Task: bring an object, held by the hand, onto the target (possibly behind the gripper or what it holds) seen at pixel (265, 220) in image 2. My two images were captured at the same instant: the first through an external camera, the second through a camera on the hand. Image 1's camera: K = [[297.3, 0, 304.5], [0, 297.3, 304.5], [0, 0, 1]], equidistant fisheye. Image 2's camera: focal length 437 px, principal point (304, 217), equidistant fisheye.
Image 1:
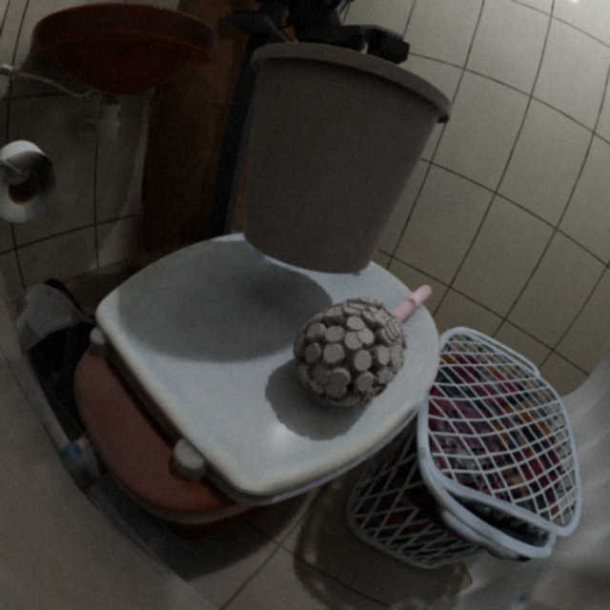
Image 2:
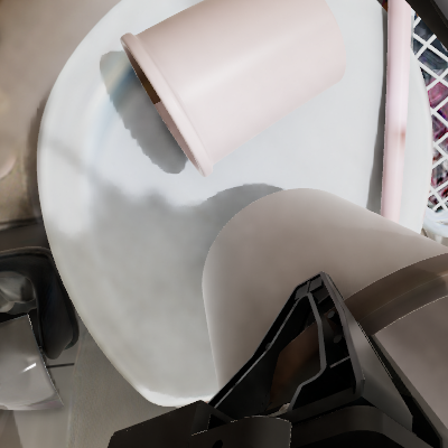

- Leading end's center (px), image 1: (307, 241)
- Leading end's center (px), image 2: (292, 275)
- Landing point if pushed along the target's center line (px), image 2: (265, 241)
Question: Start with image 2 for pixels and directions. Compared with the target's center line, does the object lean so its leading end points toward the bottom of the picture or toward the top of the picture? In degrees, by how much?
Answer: 1° up
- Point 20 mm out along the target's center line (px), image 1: (305, 274)
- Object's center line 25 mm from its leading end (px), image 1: (313, 219)
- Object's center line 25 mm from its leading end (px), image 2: (305, 292)
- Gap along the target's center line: 67 mm
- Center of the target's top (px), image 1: (301, 288)
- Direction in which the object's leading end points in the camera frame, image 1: [-0.24, 0.81, 0.53]
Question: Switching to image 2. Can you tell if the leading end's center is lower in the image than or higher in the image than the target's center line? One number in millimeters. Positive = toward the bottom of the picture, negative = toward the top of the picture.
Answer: 20
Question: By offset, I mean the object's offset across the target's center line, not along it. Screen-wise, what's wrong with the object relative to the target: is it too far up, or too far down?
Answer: It's too far down on the screen.
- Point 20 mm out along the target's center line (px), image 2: (272, 228)
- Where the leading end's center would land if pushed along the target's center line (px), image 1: (292, 293)
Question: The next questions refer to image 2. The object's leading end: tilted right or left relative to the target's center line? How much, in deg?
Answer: 1° right
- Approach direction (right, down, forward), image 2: [-0.38, -0.33, 0.86]
